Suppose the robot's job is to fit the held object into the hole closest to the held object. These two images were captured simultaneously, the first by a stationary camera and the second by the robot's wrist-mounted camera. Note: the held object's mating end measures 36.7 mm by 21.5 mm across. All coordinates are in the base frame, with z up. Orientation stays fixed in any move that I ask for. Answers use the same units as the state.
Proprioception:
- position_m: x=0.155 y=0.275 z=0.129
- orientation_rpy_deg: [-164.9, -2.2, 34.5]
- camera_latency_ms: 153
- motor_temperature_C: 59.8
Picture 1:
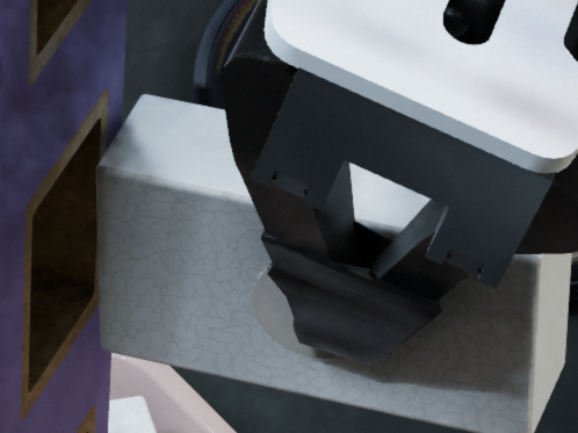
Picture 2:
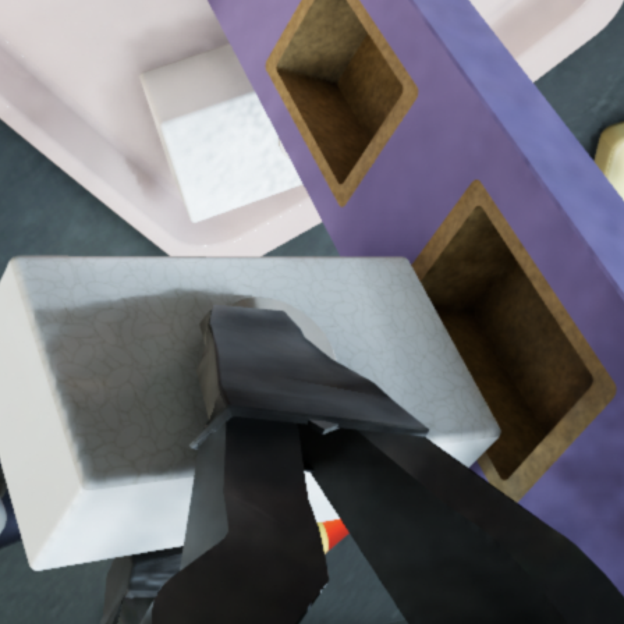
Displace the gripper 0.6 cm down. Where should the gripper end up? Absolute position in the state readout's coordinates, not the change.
x=0.155 y=0.275 z=0.123
